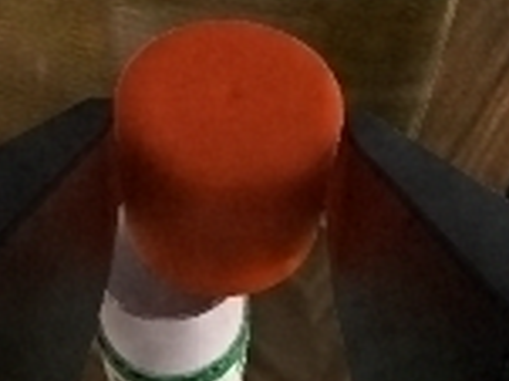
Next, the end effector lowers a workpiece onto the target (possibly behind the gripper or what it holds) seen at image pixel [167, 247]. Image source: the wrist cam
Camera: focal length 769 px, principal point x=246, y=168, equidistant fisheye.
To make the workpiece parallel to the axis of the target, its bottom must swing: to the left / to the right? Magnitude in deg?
0°
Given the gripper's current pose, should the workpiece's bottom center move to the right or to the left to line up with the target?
left
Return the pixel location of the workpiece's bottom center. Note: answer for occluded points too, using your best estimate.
x=221, y=211
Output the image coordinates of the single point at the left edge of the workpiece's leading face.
x=124, y=210
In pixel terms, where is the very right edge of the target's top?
x=249, y=247
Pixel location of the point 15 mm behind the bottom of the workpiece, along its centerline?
x=226, y=139
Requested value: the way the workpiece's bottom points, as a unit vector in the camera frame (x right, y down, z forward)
[-0.06, 0.60, 0.80]
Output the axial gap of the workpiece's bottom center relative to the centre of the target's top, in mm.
7.9
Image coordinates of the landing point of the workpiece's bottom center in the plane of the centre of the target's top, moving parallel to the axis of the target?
x=220, y=242
